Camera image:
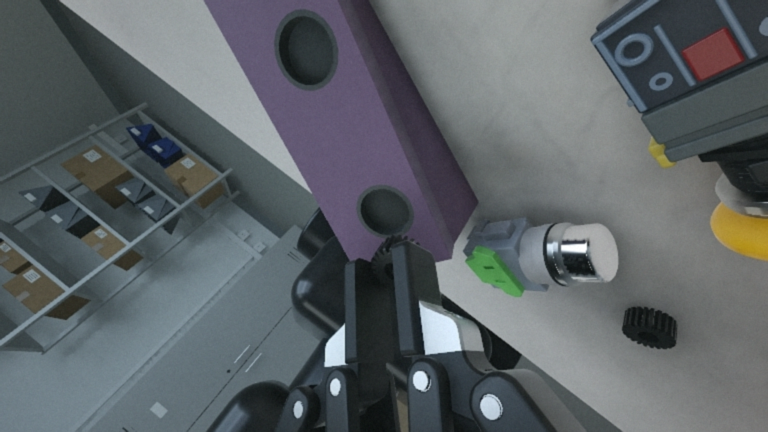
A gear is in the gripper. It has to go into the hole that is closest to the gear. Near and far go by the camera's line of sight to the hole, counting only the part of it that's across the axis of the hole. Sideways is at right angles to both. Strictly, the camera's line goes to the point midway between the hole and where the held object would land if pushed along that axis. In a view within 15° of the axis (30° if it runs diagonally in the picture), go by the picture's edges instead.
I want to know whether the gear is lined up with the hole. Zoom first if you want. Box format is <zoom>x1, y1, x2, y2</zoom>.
<zoom>310, 150, 500, 340</zoom>
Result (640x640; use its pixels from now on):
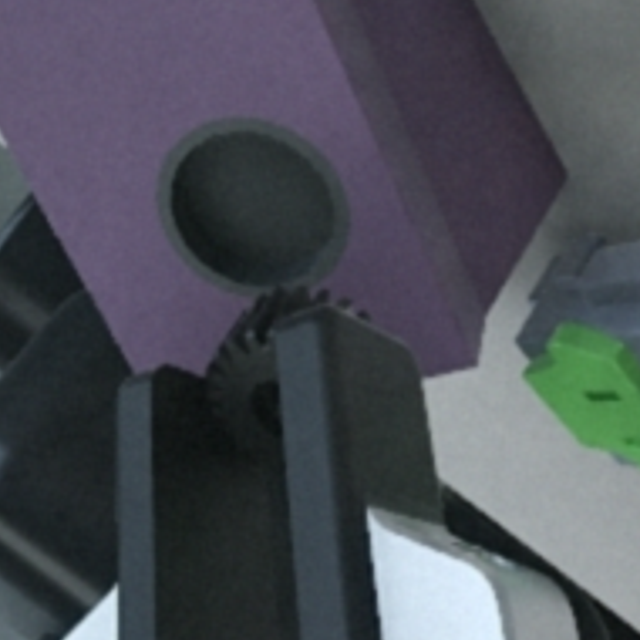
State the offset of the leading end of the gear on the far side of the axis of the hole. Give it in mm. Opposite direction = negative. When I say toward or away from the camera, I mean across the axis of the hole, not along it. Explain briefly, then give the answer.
Leading end at (313, 357), hole at (250, 212)
Gap along the axis ≈ 18.0 mm
Pushed straight in, it lands at (342, 288)
Its miss has a component of 24.2 px away from the camera
Scale that way ≈ 5.9 px/mm
Offset = 24.2 / 5.9 = 4.1 mm
Final answer: 4.1
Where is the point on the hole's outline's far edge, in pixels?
(219, 275)
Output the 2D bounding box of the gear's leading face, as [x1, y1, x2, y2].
[236, 283, 396, 425]
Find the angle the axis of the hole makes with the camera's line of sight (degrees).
31
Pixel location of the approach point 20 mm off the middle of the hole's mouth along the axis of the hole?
(205, 280)
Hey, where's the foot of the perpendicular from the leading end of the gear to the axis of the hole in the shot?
(210, 272)
